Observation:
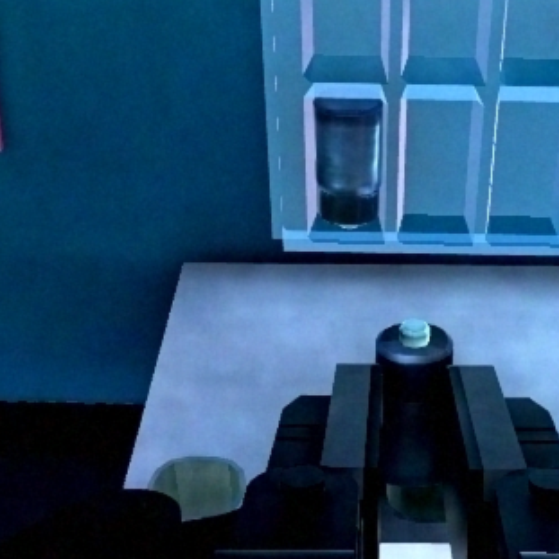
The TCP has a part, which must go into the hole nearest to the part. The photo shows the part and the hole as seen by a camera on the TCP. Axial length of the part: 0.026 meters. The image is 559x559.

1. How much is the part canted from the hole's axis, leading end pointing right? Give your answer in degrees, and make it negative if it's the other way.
0.4

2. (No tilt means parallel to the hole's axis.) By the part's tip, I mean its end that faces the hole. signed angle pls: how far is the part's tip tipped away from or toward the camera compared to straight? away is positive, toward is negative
-5.8°

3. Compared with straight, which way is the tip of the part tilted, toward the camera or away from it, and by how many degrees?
Toward the camera, 5.8°

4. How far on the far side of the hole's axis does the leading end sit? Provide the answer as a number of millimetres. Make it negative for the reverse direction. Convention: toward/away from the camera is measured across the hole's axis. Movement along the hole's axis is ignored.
2

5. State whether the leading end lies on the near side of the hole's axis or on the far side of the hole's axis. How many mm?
Far side, 2 mm

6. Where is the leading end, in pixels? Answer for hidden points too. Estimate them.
[411, 467]

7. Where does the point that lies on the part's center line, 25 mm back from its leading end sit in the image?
[414, 333]

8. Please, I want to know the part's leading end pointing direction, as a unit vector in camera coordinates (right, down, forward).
[-0.01, 0.87, 0.49]

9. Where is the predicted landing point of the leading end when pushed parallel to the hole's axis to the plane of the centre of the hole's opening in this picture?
[411, 480]

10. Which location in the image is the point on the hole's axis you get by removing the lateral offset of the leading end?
[430, 475]
